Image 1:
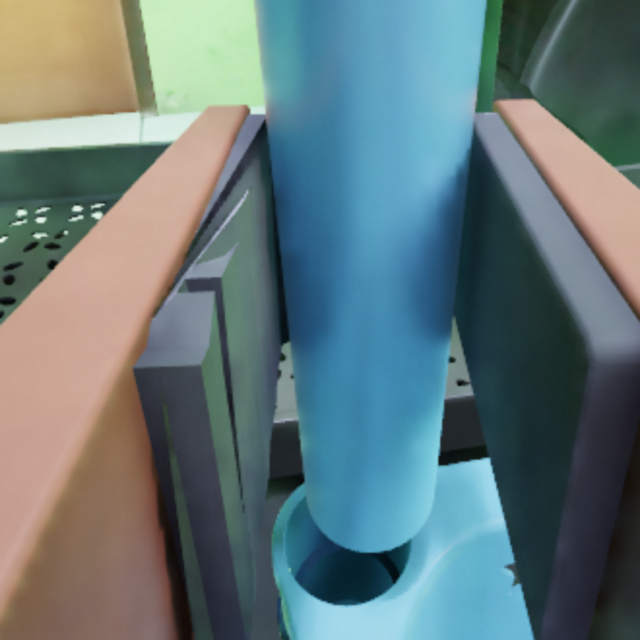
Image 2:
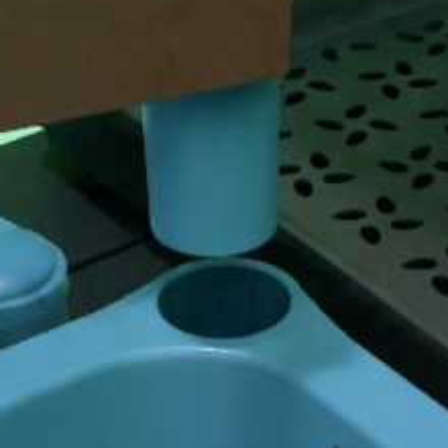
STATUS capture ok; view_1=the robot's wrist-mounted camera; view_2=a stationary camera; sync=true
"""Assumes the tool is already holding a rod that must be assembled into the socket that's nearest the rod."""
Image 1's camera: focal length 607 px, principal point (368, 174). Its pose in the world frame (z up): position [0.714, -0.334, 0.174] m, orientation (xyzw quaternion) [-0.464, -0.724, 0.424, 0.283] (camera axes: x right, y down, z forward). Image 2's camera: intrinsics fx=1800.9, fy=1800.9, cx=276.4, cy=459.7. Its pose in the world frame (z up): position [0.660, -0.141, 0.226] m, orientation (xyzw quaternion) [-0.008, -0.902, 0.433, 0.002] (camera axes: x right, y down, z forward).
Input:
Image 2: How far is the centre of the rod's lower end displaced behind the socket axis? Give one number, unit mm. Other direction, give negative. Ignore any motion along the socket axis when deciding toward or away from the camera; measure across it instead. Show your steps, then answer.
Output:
Image 2: lower end at (214, 229), socket at (224, 299)
Image 1: lower end at (370, 492), socket at (347, 534)
Let g be the gap along the axis, d the offset away from image 2's camera, and s the offset to the right in image 2
s ≈ -1.1 mm
In image 2 it looks 9.6 mm out along the axis: 0.83 g + 0.55 d = 9.6
In image 1 it looks 3.1 mm across the axis (right is positive): -0.91 d + 0.42 s = 3.1
Solving: g = 14.2 mm, d = -3.9 mm
So: -3.9

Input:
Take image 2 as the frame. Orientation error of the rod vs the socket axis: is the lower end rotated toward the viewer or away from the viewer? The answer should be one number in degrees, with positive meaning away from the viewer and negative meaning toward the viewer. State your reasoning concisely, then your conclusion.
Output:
If it were straight, the rod would be seen about 59° from end-on
It's seen about 60° from end-on
Its top leans 60 - 59 = 1° away from the viewer, so its lower end points toward the viewer
So: -1
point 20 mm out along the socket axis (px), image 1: (347, 449)
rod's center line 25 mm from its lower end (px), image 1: (370, 360)
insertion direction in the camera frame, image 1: [-0.02, 0.88, 0.48]
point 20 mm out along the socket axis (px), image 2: (221, 177)
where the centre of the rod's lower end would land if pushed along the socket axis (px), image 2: (217, 314)
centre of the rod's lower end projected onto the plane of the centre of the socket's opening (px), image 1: (368, 551)
